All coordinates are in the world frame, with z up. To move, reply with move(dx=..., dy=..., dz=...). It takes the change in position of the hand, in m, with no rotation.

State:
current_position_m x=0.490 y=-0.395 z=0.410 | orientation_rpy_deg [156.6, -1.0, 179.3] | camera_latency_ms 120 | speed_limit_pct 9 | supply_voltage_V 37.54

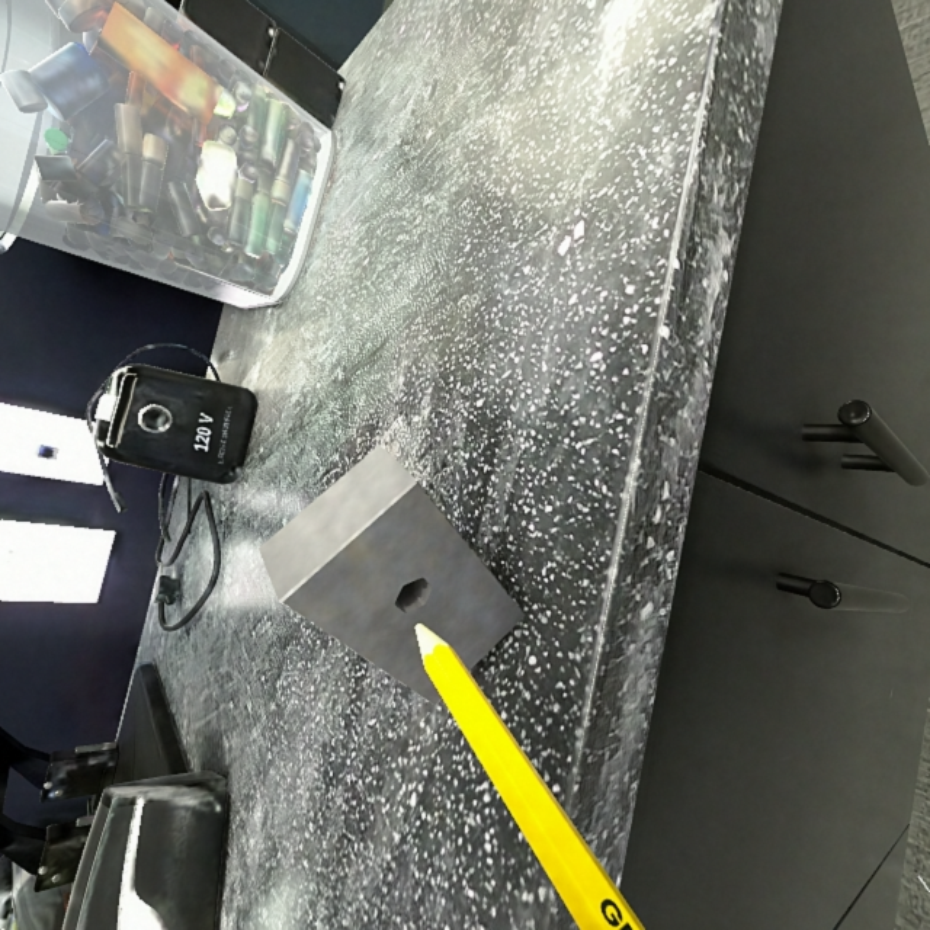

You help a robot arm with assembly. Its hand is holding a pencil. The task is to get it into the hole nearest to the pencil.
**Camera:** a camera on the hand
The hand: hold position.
move(dx=0.000, dy=0.000, dz=0.000)
